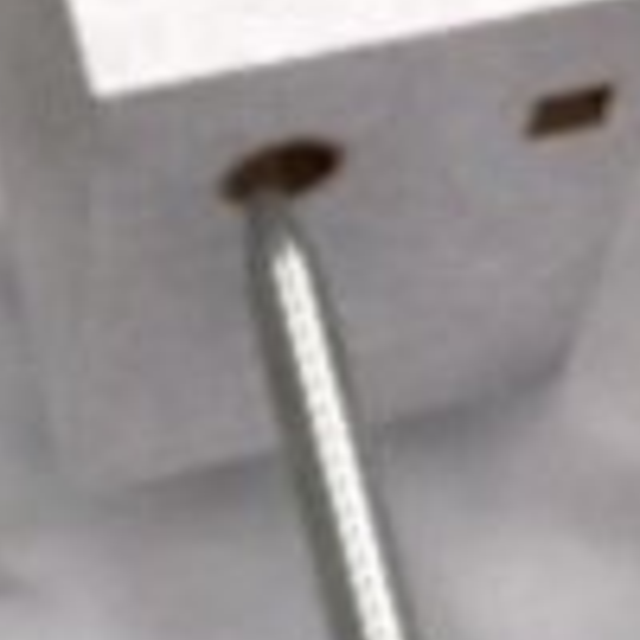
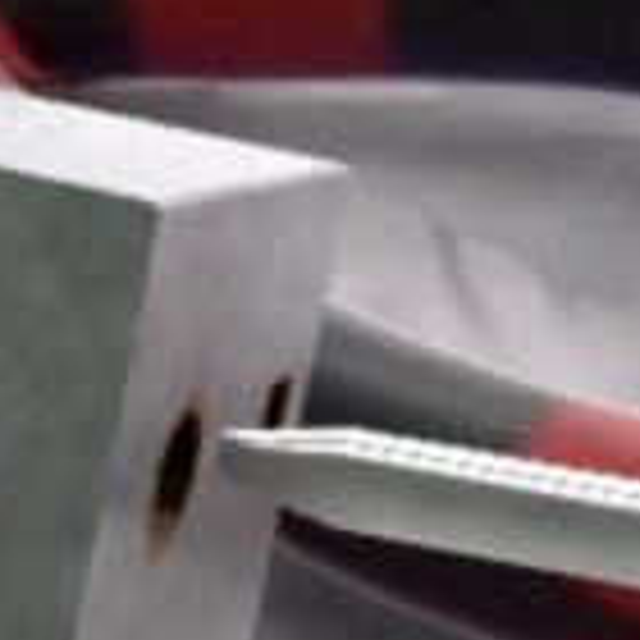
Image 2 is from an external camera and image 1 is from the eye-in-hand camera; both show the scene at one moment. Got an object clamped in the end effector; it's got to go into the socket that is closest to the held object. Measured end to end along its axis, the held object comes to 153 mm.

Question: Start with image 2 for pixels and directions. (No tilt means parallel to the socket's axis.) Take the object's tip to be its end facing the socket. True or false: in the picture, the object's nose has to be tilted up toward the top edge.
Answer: True
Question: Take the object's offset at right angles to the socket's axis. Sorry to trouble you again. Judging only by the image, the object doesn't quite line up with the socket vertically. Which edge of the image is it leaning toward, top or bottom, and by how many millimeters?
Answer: Top, 1.7 mm
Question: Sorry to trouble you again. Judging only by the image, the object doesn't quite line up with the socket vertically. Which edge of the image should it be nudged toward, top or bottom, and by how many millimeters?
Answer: Bottom, 1.7 mm
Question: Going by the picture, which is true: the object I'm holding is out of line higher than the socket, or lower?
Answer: higher
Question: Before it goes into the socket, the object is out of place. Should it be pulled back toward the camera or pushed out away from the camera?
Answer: Pushed out
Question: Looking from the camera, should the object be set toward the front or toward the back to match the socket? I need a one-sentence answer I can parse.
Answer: It should be set toward the back.
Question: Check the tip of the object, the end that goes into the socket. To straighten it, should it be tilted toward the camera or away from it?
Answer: Toward the camera
